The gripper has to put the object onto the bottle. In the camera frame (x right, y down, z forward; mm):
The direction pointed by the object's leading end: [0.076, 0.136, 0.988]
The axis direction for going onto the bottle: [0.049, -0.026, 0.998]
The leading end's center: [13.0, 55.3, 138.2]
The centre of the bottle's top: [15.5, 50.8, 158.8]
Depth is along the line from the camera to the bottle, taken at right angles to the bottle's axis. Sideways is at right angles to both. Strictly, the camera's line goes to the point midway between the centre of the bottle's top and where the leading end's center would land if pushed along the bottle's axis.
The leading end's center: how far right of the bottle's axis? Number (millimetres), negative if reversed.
-2.0
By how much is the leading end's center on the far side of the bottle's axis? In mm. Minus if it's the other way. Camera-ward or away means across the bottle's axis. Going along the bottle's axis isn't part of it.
3.7
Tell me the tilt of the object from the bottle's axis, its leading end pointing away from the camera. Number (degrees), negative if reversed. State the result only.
9
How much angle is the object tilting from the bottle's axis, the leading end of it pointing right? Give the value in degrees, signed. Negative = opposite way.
0
